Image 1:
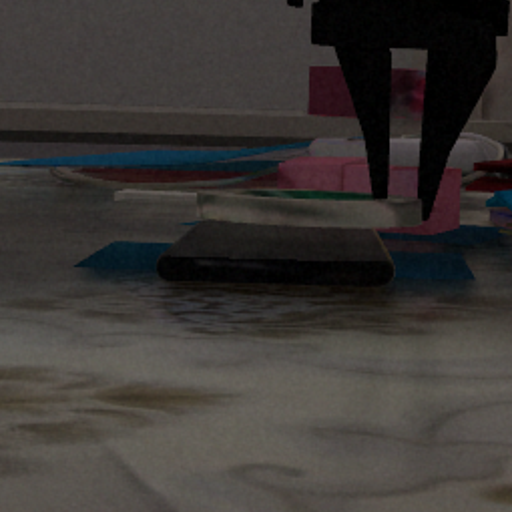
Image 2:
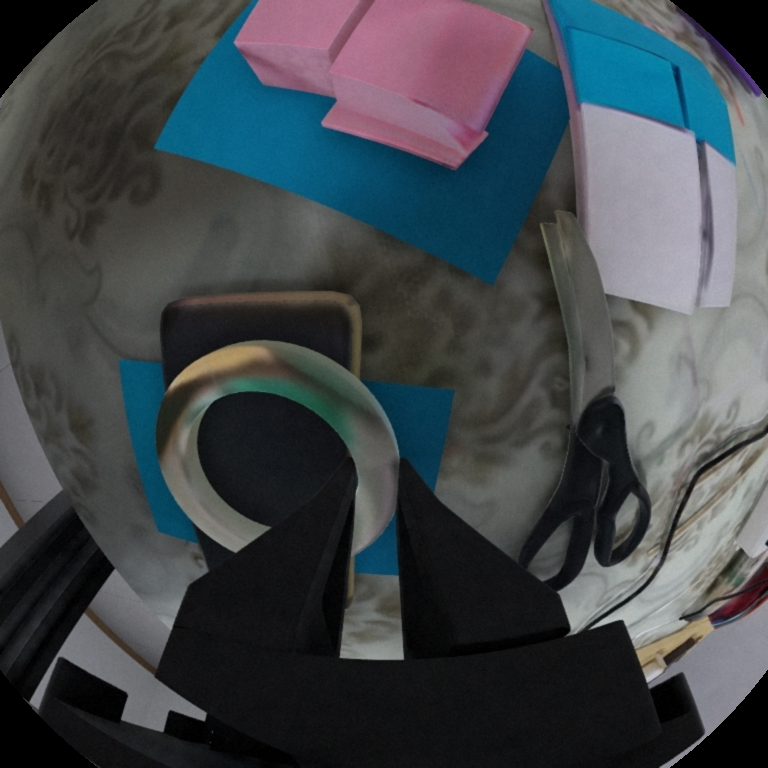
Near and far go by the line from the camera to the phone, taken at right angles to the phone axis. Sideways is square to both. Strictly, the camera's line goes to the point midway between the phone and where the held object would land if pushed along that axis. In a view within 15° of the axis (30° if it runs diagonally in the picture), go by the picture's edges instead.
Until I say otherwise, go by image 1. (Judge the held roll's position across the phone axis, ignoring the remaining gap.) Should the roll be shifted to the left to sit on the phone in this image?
Yes

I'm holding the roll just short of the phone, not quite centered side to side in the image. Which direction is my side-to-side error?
Rightward.

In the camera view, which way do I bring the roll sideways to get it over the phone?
To the left

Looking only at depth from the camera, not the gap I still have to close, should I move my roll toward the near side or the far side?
Toward the near side.

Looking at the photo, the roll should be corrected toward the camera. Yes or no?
Yes
